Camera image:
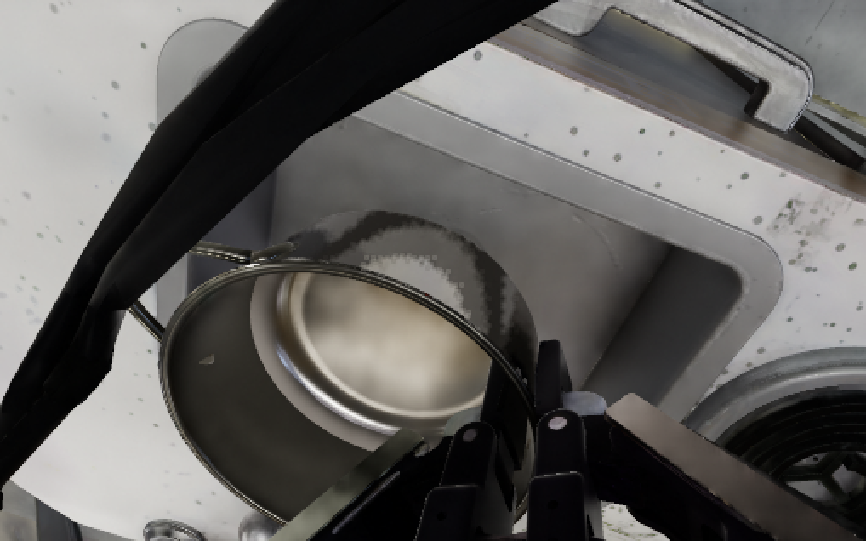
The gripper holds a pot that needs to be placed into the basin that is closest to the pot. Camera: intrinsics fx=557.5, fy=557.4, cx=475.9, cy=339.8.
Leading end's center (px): [401, 334]

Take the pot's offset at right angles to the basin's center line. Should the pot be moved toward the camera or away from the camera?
away from the camera
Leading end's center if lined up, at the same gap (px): [424, 357]
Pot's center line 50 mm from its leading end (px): [359, 415]
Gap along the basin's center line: 19.0 mm
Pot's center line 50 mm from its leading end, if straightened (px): [369, 417]
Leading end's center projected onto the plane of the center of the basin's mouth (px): [410, 309]
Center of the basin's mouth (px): [432, 332]
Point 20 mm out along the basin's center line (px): [423, 358]

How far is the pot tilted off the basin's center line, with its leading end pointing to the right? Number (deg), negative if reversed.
+4

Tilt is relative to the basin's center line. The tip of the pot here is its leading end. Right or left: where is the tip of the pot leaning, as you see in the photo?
right
